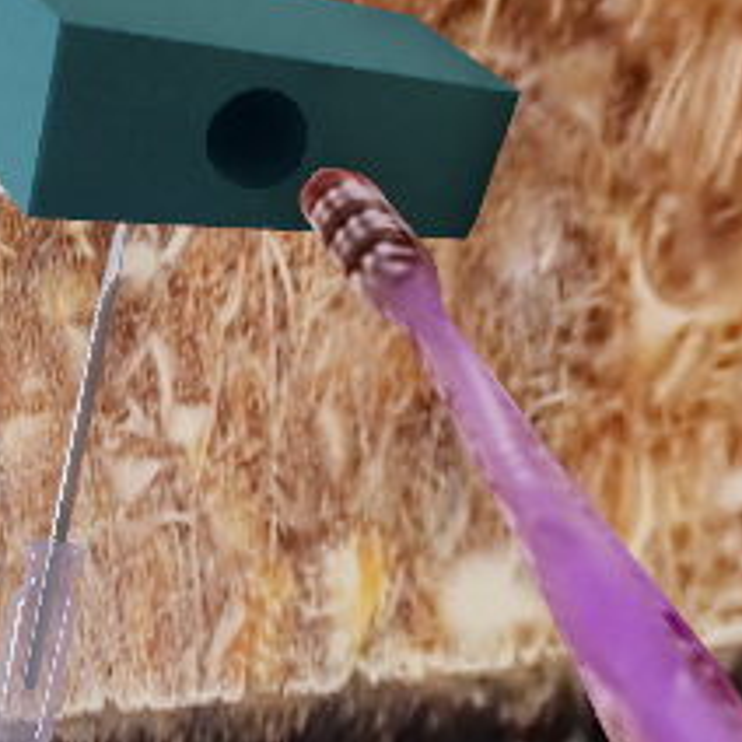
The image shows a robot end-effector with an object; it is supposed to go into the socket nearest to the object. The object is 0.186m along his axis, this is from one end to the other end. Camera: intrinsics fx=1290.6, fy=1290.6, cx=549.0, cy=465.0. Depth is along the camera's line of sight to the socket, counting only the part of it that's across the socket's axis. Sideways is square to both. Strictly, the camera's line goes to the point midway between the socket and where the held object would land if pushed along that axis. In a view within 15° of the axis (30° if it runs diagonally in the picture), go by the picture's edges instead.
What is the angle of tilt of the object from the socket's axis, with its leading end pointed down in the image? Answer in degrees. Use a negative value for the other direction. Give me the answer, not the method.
-9
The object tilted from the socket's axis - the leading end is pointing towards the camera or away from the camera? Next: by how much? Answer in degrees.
away, 3 degrees
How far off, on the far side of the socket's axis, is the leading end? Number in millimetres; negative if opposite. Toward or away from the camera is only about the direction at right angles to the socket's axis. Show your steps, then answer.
Leading end at (330, 185), socket at (258, 141)
Gap along the axis ≈ 16.5 mm
Pushed straight in, it lands at (282, 141)
Its miss has a component of 18.1 px away from the camera
Scale that way ≈ 4.98 px/mm
Offset = 18.1 / 4.98 = 3.6 mm
Answer: 3.6
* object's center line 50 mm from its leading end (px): (457, 376)
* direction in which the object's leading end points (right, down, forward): [-0.46, -0.66, 0.60]
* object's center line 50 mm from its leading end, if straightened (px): (506, 344)
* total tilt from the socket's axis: 10 degrees
